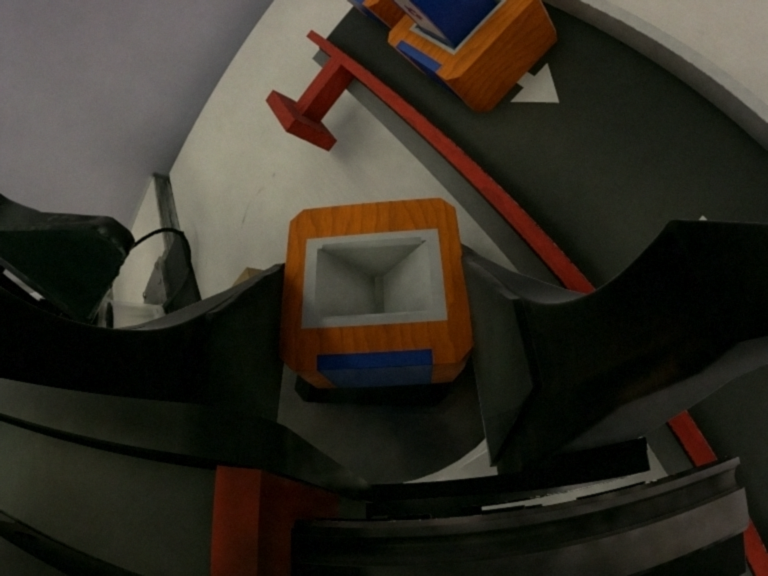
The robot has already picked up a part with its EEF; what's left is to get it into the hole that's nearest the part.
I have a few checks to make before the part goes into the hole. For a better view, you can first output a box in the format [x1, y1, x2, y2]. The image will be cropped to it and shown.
[240, 170, 520, 450]
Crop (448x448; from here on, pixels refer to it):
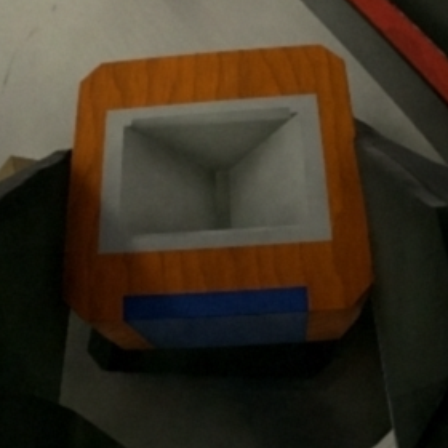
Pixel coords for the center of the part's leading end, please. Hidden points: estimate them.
(226, 225)
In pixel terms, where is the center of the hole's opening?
(215, 262)
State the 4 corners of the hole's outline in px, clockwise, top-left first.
(123, 172), (333, 164), (334, 377), (83, 369)
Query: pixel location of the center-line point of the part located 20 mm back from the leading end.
(217, 193)
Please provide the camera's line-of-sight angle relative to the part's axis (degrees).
22°
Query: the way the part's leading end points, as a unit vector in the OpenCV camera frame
[0.09, 0.41, 0.91]
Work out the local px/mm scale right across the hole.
3.8
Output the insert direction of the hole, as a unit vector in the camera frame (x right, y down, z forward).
[0.16, 0.59, 0.79]
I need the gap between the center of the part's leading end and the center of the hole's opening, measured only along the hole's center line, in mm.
10.6 mm
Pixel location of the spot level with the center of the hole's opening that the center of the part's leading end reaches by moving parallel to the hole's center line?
(232, 246)
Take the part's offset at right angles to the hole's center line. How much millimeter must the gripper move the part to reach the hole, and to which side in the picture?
5.8 mm to the left
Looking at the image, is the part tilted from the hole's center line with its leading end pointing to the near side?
No
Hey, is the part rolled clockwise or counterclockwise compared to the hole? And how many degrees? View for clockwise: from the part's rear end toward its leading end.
Counterclockwise, 5°
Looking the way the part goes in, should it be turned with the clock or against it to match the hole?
With it
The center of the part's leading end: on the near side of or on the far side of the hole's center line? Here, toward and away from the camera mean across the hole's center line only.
Far side
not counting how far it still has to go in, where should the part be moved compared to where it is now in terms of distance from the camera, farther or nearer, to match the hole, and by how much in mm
nearer, 3.0 mm
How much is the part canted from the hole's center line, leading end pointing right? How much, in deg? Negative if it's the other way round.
0
